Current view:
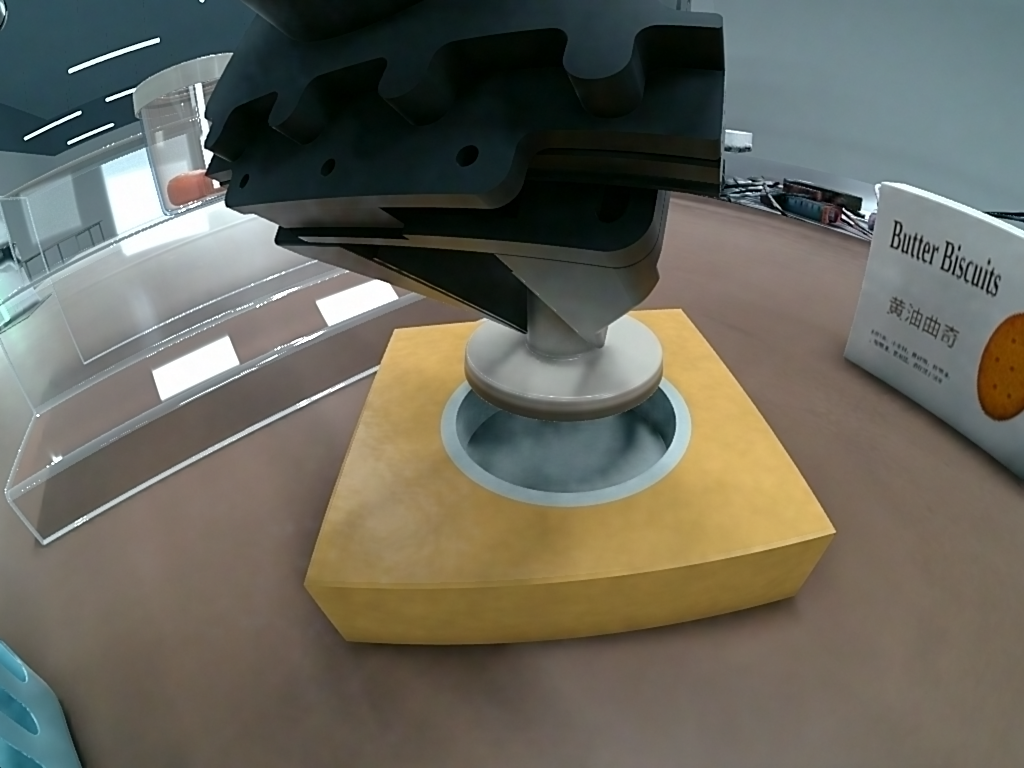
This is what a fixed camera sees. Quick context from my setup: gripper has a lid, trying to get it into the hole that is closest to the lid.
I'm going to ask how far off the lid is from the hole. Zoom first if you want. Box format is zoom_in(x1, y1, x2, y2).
zoom_in(420, 230, 790, 600)
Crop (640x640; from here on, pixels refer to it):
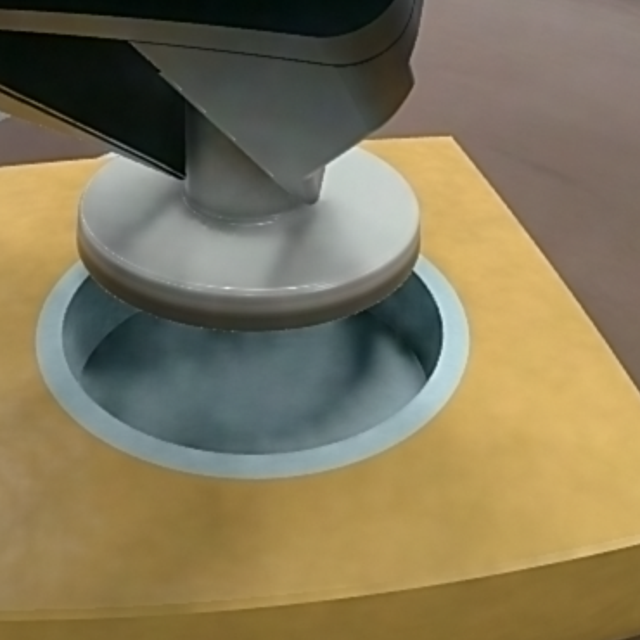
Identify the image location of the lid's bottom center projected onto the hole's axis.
[252, 274]
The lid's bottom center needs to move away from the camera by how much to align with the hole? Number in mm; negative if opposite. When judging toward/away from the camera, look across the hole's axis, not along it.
-15
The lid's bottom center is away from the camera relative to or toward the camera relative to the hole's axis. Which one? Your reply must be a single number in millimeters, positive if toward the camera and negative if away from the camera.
-15
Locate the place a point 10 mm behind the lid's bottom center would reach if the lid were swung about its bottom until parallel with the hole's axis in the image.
[247, 176]
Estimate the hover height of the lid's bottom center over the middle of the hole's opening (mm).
8 mm
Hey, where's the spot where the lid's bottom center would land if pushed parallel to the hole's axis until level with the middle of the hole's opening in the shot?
[249, 262]
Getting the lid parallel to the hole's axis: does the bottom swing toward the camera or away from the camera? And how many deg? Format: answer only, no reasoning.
0°
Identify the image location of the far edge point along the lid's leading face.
[247, 152]
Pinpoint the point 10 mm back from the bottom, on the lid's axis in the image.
[249, 176]
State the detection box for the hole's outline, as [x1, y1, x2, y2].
[61, 217, 443, 453]
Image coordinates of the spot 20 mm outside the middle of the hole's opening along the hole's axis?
[251, 209]
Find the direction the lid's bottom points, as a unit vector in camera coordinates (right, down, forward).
[0.05, 0.83, 0.55]
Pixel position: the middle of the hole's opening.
[252, 313]
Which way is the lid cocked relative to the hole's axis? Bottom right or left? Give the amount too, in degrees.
left, 1°
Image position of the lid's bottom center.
[248, 226]
